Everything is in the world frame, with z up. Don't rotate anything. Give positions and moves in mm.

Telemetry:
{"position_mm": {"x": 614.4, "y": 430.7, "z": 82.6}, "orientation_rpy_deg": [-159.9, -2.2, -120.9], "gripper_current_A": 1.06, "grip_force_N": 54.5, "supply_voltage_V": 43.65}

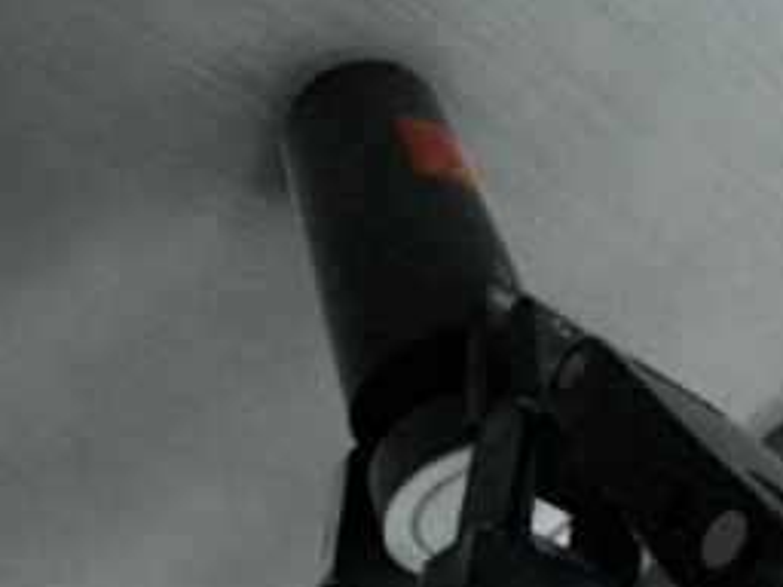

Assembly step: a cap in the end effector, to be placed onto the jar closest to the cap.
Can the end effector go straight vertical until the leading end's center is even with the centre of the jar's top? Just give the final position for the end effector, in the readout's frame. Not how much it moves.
{"x": 614.4, "y": 430.7, "z": 72.9}
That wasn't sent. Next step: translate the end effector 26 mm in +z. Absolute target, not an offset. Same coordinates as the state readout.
{"x": 614.4, "y": 430.7, "z": 108.6}
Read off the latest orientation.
[-159.9, -2.2, -120.9]
